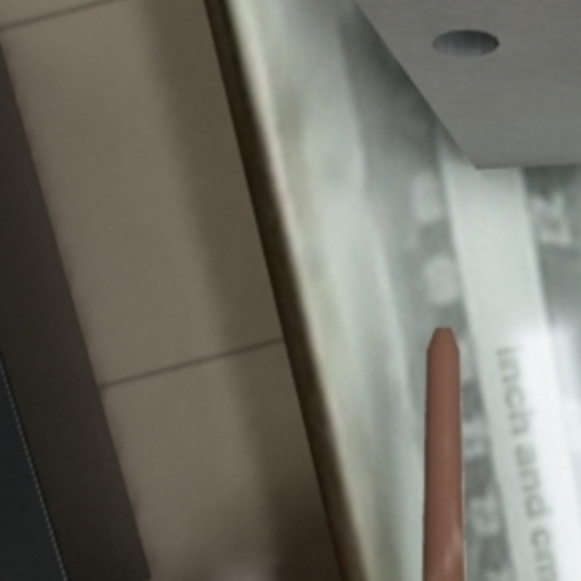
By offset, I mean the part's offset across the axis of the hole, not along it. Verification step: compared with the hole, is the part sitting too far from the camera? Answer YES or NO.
YES
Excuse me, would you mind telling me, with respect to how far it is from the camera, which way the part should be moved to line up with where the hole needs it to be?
Nearer the camera
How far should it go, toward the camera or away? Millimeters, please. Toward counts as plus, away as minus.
+1.7 mm
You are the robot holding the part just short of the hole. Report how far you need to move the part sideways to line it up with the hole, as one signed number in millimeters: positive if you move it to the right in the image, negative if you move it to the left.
+2.1 mm
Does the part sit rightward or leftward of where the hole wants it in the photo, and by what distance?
Leftward, 2.1 mm
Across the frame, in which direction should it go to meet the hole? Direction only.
right
